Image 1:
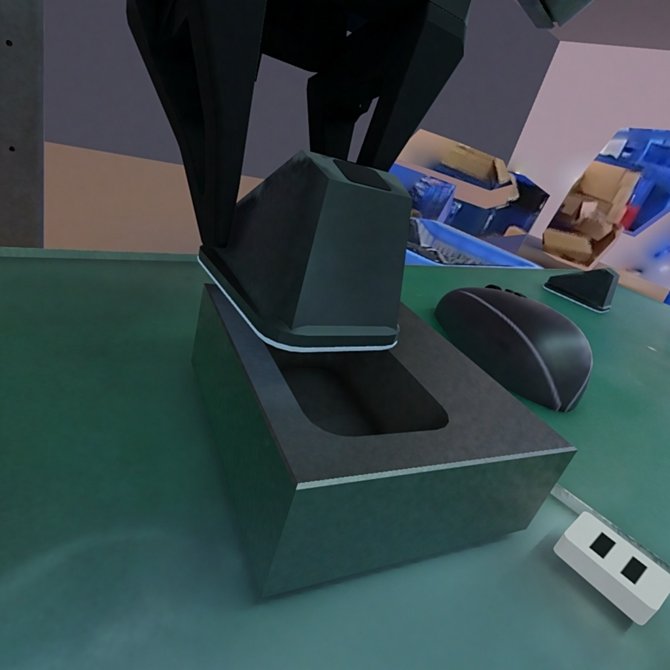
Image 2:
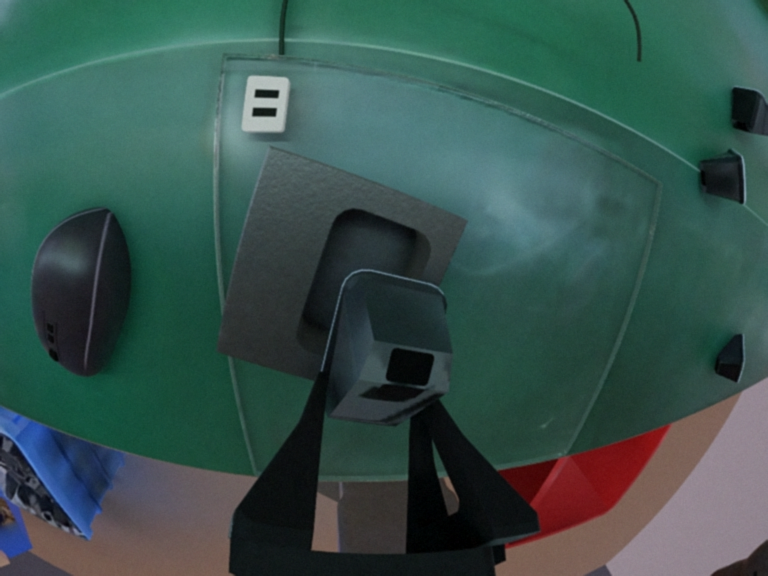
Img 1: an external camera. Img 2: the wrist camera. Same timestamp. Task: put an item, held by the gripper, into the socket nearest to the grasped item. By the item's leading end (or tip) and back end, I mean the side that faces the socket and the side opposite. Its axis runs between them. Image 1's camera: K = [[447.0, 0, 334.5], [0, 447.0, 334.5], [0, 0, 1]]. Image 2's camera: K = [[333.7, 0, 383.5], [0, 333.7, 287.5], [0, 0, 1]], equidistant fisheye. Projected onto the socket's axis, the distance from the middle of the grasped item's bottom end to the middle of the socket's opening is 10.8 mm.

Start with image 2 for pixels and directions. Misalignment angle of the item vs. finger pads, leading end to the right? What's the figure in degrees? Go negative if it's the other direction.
0
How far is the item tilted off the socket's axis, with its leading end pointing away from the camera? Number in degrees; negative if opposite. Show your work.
If it were straight, the item would be seen about 32° from end-on
It's seen about 33° from end-on
Its back end leans 33 - 32 = 1° further from the camera, so its leading end points nearer to the camera
Answer: -1
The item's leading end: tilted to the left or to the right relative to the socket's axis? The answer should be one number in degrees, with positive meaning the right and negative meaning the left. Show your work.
Leading end at (377, 348)
30 mm back along its center line: (386, 391)
If it were straight, that would be at (387, 389)
The difference has a component of 1.9 px to the left
At about 2.73 px/mm, that's 1.9 / 2.73 = 0.7 mm
Its back end leans asin(0.7 / 30) = 1° that way, so its leading end points to the right
Answer: 1
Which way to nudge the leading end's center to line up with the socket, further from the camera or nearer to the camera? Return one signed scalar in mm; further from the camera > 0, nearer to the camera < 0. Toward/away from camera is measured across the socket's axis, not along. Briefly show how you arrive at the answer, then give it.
Image 2: leading end at (377, 348), socket at (361, 294)
Image 1: leading end at (289, 299), socket at (339, 358)
Let g be the gap along the axis, d the offset away from image 2's camera, and s the offset to the right in image 2
s ≈ 1.8 mm
In image 2 it looks 24.8 mm out along the axis: 0.37 g + 0.93 d - 0.01 s = 24.8
In image 1 it looks 13.0 mm out along the axis: 0.89 g + 0.18 d - 0.42 s = 13.0
Solving: g = 10.9 mm, d = 22.3 mm
Answer: -22.3
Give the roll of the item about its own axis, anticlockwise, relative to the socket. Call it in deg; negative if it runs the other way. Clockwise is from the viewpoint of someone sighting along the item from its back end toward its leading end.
6
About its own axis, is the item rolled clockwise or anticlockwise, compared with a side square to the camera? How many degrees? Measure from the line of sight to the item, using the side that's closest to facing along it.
clockwise, 25°
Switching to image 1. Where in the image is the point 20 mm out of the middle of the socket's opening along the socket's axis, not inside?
(358, 300)
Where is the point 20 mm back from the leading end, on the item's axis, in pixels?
(303, 238)
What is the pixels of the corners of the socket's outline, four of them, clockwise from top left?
(241, 303), (351, 311), (462, 427), (318, 439)
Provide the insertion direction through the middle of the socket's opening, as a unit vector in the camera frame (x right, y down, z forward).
[-0.27, 0.87, 0.42]
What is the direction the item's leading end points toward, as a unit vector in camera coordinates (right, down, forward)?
[-0.26, 0.88, 0.39]
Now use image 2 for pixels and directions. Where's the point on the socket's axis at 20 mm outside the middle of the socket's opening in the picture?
(365, 313)
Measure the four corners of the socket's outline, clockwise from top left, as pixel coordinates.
(340, 201), (437, 238), (379, 370), (291, 346)
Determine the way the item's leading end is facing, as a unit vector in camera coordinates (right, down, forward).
[-0.12, -0.37, 0.92]
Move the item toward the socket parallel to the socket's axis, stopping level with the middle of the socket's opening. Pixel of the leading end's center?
(374, 337)
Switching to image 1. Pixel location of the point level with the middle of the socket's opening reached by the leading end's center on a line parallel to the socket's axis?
(281, 328)
